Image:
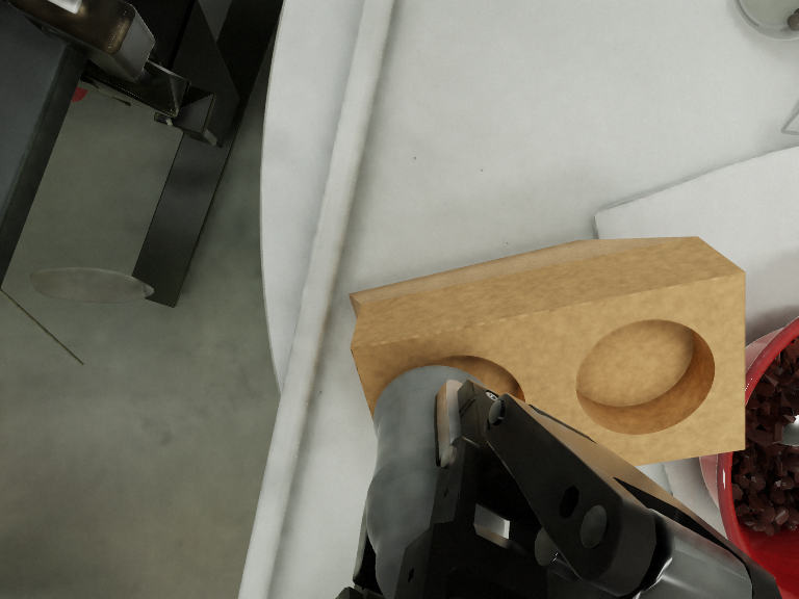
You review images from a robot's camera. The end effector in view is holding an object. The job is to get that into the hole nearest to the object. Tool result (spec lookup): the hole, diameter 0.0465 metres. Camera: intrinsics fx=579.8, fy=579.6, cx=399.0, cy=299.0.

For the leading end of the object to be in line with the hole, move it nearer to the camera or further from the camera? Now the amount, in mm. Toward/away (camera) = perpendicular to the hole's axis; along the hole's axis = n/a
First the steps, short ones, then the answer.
Leading end at (436, 420), hole at (460, 411)
Gap along the axis ≈ 7.5 mm
Pushed straight in, it lands at (436, 408)
Its miss has a component of 4.4 px nearer to the camera
Scale that way ≈ 2.31 px/mm
Offset = 4.4 / 2.31 = 1.9 mm
Answer: further, 1.9 mm

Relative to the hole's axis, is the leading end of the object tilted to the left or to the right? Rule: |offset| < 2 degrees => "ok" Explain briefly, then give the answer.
Leading end at (436, 420)
30 mm back along its center line: (435, 475)
If it were straight, that would be at (438, 480)
The difference has a component of 2.1 px to the left
At about 3.33 px/mm, that's 2.1 / 3.33 = 0.6 mm
Its back end leans asin(0.6 / 30) = 1° that way, so its leading end points to the right
Answer: ok

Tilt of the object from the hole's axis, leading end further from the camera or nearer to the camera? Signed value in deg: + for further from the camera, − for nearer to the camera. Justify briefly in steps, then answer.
Leading end at (436, 420)
30 mm back along its center line: (435, 475)
If it were straight, that would be at (438, 480)
The difference has a component of 5.1 px nearer to the camera
At about 2.6 px/mm, that's 5.1 / 2.6 = 2.0 mm
Its back end leans asin(2.0 / 30) = 4° that way, so its leading end points further from the camera
Answer: 4
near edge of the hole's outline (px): (458, 355)
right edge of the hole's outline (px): (526, 408)
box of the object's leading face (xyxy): [374, 364, 500, 472]
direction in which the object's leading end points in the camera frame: [0.07, -0.36, 0.93]
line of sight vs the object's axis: 33 degrees
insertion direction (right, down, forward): [0.04, -0.41, 0.91]
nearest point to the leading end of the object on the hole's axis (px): (461, 424)
